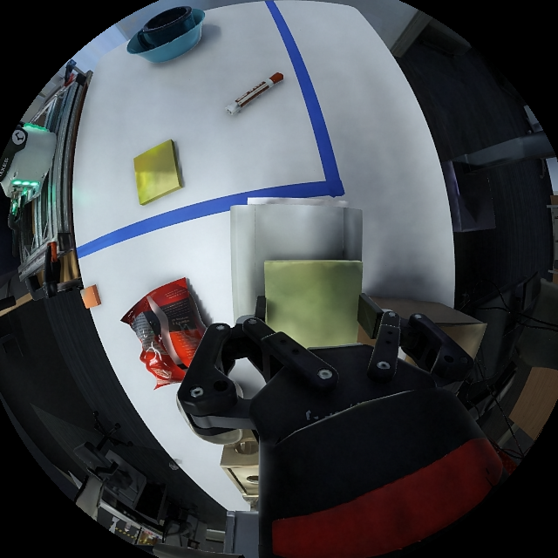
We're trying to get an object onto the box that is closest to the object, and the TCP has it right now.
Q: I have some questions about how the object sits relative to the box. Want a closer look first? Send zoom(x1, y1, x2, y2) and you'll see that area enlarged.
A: zoom(130, 140, 450, 460)
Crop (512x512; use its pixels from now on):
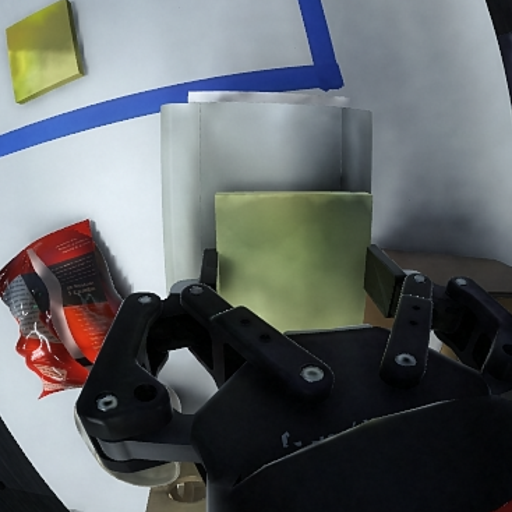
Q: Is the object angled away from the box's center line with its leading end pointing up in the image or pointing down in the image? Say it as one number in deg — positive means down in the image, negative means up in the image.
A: +0.1
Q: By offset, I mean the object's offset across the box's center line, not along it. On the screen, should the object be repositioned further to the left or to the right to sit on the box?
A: It should be repositioned further to the left.
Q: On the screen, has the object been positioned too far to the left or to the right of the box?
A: It has been positioned too far to the right.
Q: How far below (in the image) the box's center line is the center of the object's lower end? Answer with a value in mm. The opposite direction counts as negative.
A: +28.4
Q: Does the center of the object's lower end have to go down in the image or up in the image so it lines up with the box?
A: up
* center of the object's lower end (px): (293, 265)
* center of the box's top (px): (270, 209)
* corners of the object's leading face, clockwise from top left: (216, 192), (367, 192), (356, 326), (219, 333)
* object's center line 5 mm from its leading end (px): (295, 268)
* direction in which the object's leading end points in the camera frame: [-0.03, -0.17, 0.98]
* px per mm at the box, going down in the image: 2.0
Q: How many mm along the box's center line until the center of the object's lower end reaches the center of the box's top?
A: Hard to tell when looking along the axis: probably 0 to 9 mm. A side view would settle it.
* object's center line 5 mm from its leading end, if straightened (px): (295, 268)
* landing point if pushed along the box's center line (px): (291, 263)
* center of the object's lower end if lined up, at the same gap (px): (272, 210)
